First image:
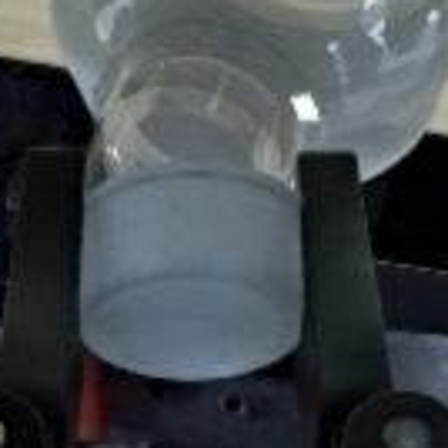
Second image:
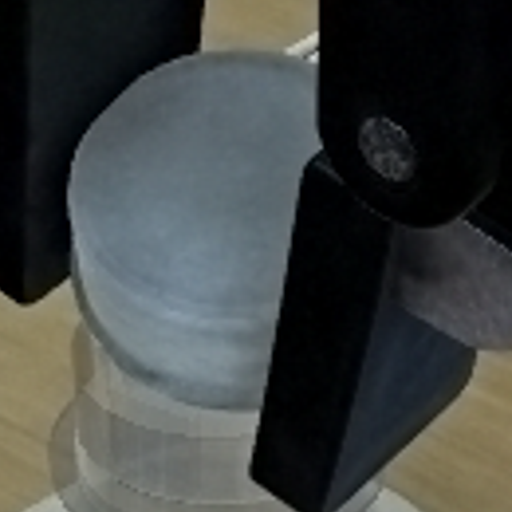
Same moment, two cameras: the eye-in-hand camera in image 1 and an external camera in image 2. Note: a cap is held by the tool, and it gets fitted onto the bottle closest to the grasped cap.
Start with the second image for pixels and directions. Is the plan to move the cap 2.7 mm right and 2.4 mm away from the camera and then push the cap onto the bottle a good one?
No. That move goes the wrong way. Swing the cap's back end 3° right and 24° away from the camera, pivoting on its leading end. Move the cap 2.7 mm left and 2.4 mm away from the camera. Then push it straight on.
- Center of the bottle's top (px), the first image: [184, 176]
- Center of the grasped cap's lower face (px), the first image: [193, 231]
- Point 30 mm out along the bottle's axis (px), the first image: [115, 337]
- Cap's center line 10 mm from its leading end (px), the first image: [192, 309]
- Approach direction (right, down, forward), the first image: [0.19, -0.38, 0.90]
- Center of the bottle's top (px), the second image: [215, 343]
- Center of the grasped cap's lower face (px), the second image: [246, 258]
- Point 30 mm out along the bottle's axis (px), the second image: [204, 32]
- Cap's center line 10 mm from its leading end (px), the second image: [238, 190]
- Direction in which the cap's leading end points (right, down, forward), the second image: [0.19, 0.37, 0.91]
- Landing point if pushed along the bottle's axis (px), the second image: [247, 359]
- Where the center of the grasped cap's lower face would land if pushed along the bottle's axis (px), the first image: [213, 181]

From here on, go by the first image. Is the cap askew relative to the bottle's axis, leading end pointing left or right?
Left

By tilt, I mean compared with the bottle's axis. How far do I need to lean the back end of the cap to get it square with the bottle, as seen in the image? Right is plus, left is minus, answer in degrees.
-18°
